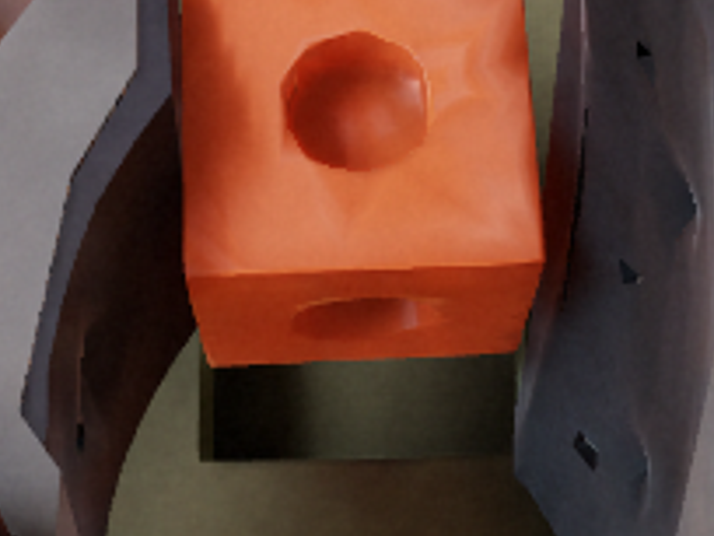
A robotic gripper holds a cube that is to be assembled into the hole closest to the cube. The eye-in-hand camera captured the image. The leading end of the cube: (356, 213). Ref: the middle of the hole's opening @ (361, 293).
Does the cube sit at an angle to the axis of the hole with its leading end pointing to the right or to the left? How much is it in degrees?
Left, 1°
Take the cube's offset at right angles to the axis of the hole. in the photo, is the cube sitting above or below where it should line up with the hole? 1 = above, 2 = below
1
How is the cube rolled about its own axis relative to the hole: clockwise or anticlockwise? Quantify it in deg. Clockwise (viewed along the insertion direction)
Anticlockwise, 2°
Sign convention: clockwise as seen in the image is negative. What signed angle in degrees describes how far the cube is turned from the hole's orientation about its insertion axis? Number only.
2
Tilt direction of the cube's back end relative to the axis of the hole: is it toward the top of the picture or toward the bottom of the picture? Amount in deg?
Up, 5°
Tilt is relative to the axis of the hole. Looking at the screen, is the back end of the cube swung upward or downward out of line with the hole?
upward
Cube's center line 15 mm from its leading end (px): (357, 131)
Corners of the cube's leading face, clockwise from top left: (204, 79), (496, 68), (518, 354), (207, 368)
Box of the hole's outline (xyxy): [197, 133, 530, 463]
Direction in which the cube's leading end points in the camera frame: [-0.02, 0.40, 0.92]
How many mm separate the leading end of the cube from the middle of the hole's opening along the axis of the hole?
Unclear from nearly end-on: roughly 6 to 21 mm. A look from the side would settle it.
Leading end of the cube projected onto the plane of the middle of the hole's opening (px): (361, 261)
